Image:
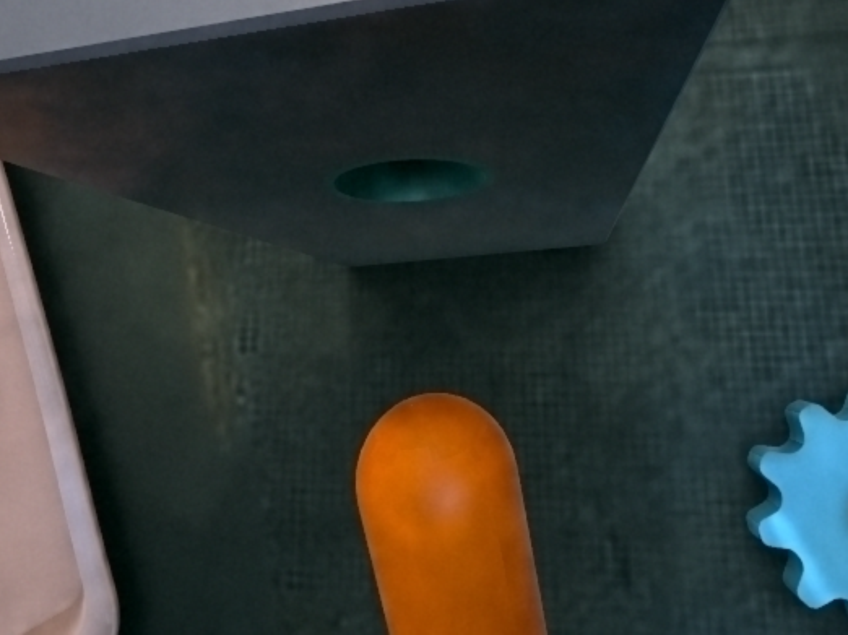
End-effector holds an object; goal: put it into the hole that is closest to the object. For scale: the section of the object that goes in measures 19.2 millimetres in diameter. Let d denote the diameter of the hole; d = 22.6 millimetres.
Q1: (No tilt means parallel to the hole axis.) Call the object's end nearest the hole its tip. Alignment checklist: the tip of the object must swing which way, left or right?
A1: right

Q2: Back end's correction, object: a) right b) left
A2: b

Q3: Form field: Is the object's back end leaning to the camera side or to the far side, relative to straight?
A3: The back end leans 20° to the far side.

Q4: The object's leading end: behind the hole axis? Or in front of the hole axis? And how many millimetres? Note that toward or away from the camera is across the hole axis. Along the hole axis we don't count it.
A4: In front, 16 mm

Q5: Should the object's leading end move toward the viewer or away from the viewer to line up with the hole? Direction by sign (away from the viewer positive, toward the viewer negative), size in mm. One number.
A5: 16

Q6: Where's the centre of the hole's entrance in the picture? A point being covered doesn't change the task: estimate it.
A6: (410, 183)

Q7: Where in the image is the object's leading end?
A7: (421, 401)

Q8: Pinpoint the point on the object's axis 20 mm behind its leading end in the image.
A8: (452, 553)

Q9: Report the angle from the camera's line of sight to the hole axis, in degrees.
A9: 75 deg

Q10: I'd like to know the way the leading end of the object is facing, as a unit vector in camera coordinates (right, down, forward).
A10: [-0.18, -0.96, -0.20]

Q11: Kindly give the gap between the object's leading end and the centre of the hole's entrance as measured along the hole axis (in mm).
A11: 30 mm

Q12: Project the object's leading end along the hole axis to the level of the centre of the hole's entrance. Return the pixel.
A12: (407, 149)

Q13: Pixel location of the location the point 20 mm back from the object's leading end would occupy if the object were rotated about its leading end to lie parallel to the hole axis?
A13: (432, 591)
